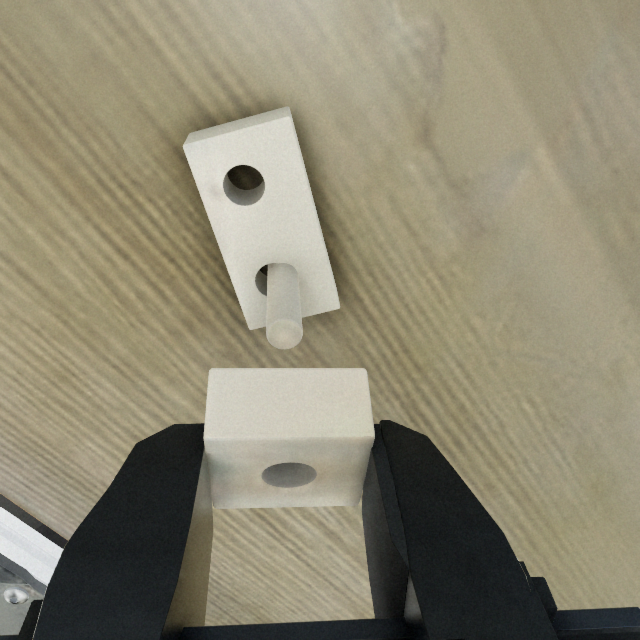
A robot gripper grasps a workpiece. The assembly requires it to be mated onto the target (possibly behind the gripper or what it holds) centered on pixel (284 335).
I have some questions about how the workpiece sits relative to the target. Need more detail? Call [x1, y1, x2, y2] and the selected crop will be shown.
[150, 290, 380, 520]
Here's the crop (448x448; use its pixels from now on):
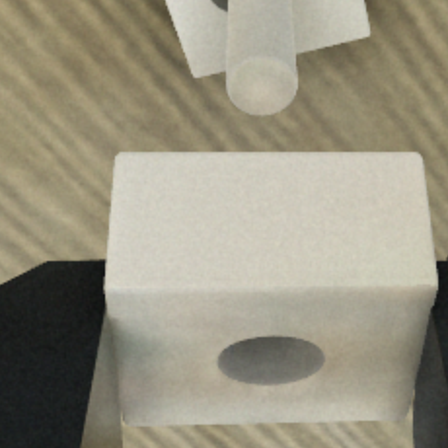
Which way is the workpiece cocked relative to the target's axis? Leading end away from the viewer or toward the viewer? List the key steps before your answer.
If it were straight, the workpiece would be seen about 38° from end-on
It's seen about 58° from end-on
Its rear end leans 58 - 38 = 20° away from the viewer, so its leading end points toward the viewer
Final answer: toward
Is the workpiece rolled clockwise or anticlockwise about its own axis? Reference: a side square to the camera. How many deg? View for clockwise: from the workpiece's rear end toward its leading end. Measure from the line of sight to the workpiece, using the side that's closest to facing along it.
2° clockwise
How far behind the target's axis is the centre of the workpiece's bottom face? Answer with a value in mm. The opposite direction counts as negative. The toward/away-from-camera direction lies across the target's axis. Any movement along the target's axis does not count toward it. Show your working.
Leading end at (267, 229), target at (262, 88)
Gap along the axis ≈ 30.4 mm
Pushed straight on, it lands at (262, 83)
Its miss has a component of 5.2 px toward the viewer
Scale that way ≈ 6.72 px/mm
Offset = 5.2 / 6.72 = 0.8 mm
Final answer: -0.8
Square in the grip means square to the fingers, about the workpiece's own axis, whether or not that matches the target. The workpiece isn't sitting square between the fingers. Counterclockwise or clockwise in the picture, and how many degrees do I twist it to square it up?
Counterclockwise, 2°
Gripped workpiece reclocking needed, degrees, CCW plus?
+2°
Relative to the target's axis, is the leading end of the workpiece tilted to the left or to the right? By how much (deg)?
1° right
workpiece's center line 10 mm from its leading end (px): (268, 315)
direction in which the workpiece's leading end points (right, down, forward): [-0.05, -0.76, 0.65]
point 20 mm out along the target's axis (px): (265, 178)
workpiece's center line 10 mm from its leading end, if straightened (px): (269, 293)
